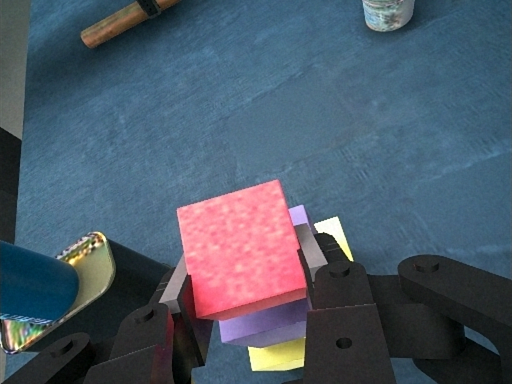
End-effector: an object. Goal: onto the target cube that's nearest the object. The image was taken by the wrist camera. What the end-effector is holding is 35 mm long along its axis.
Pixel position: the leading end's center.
[254, 264]
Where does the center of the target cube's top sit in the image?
[264, 269]
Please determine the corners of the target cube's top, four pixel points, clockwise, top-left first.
[207, 235], [303, 203], [336, 312], [220, 343]
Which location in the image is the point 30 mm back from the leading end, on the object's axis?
[242, 247]
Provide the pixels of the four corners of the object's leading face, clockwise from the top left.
[204, 235], [284, 212], [310, 296], [221, 321]
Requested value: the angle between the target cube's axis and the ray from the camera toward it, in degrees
23.1°
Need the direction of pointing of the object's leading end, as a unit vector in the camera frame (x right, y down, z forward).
[0.13, 0.37, 0.92]
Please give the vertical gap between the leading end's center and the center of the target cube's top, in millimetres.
16.4 mm
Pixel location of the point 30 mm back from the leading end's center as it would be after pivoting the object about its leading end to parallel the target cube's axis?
[223, 240]
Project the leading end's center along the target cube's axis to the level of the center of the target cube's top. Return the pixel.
[267, 273]
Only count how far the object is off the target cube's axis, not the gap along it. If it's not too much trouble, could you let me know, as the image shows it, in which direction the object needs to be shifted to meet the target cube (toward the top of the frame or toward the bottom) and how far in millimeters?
Toward the top of the frame, 1.9 mm
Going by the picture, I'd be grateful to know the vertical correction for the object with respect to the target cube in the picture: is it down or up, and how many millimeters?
Up, 1.9 mm
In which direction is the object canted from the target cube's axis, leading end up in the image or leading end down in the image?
Up
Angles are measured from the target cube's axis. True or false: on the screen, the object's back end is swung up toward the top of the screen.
False
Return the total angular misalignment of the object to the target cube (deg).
13.2°
